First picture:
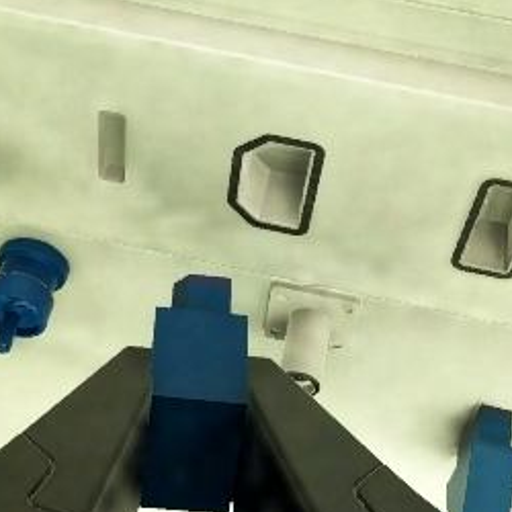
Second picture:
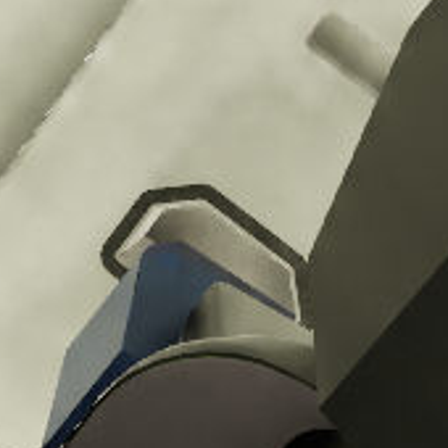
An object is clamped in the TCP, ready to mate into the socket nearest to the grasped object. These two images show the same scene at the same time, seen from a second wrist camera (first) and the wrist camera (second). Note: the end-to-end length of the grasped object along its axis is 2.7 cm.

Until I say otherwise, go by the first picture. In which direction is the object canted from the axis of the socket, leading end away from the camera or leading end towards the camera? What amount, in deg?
15° away
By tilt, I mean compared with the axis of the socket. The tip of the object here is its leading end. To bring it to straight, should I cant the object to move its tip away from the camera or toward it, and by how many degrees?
Tip toward the camera, 15°
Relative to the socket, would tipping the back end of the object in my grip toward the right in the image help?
No
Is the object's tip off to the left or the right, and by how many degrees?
The left, 8°
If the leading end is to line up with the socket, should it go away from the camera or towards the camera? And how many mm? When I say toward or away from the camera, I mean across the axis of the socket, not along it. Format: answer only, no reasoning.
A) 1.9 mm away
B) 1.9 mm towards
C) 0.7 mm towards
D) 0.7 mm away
A
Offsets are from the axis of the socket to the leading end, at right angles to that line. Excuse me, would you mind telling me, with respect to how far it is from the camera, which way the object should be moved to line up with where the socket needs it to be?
Farther from the camera
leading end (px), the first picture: (197, 319)
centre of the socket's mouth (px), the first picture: (273, 185)
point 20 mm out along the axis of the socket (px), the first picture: (251, 280)
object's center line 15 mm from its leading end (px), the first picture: (193, 393)
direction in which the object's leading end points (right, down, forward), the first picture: [0.03, -0.61, 0.79]
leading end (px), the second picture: (214, 308)
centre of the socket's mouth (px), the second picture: (216, 275)
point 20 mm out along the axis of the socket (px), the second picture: (178, 319)
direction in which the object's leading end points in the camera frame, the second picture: [0.10, -0.46, 0.88]
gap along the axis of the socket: 30.6 mm
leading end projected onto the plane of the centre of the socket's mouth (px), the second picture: (269, 242)
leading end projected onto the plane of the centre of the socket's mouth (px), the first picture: (237, 168)
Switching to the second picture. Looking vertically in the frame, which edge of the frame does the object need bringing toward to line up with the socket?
The bottom edge
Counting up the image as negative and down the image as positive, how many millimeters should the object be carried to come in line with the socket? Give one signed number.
+3.7 mm
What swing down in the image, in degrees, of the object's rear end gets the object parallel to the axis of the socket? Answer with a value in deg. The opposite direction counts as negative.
-16
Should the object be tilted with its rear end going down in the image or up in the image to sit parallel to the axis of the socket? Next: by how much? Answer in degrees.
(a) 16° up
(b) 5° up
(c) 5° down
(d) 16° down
a
